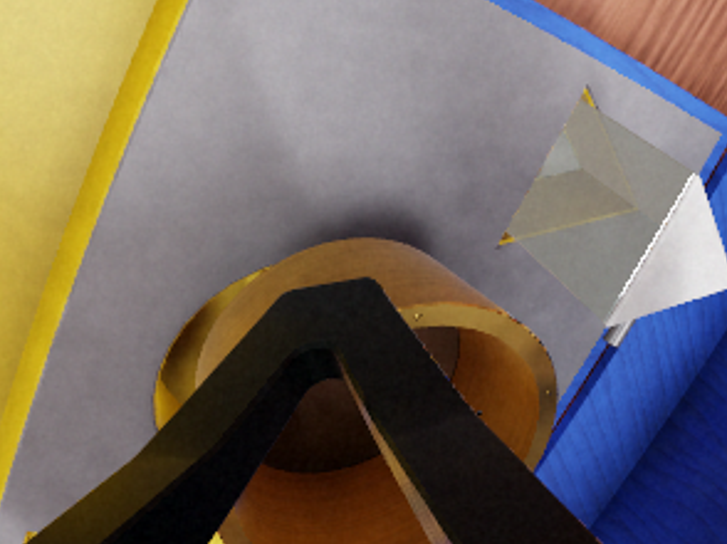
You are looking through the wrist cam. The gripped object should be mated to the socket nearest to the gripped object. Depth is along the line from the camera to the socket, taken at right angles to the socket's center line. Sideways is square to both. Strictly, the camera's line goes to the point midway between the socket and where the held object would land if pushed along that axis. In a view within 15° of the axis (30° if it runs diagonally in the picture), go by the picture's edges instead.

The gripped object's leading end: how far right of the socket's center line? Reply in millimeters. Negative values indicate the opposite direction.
8.1

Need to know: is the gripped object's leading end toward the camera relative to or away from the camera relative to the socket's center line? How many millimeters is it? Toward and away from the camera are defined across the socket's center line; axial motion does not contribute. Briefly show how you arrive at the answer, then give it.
Leading end at x=336, y=363, socket at x=299, y=386
Gap along the axis ≈ 17.6 mm
Pushed straight in, it lands at x=302, y=310
Its miss has a component of 64.2 px toward the camera
Scale that way ≈ 3.9 px/mm
Offset = 64.2 / 3.9 = 16.5 mm
So: Toward, 16.5 mm

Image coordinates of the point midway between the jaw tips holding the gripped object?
x=376, y=431

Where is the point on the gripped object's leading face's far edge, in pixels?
x=383, y=447

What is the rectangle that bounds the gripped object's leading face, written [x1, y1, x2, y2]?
[194, 236, 466, 471]

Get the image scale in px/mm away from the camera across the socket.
3.7

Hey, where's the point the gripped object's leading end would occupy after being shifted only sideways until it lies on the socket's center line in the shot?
x=330, y=442
